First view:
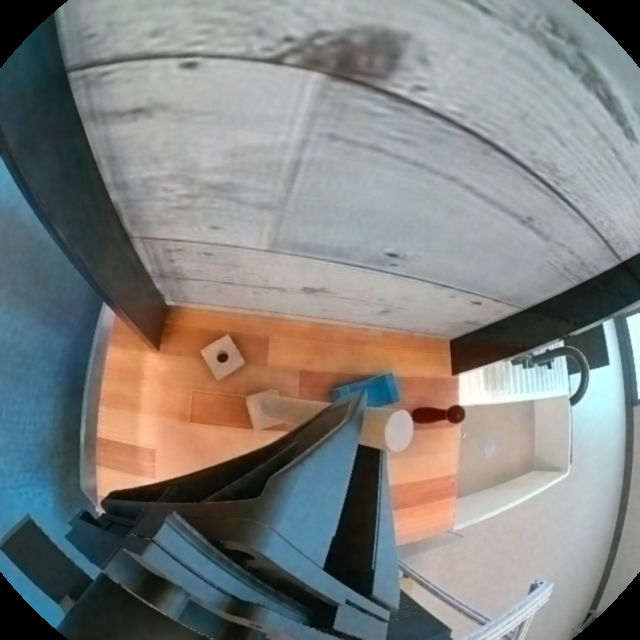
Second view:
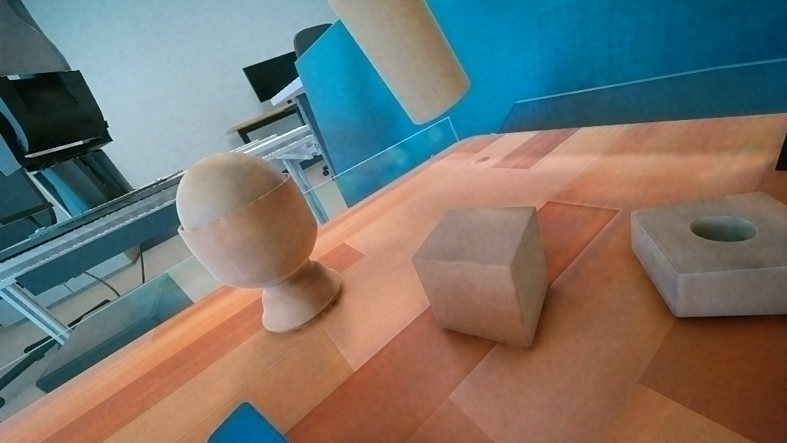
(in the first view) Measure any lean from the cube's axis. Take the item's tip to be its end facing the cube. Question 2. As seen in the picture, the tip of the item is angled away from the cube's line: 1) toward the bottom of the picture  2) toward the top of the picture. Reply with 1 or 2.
2

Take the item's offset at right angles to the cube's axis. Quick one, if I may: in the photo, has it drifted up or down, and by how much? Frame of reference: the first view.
Up, 2.6 mm

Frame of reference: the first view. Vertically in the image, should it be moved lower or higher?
Lower

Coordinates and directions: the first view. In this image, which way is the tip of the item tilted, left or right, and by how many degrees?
Left, 17 degrees
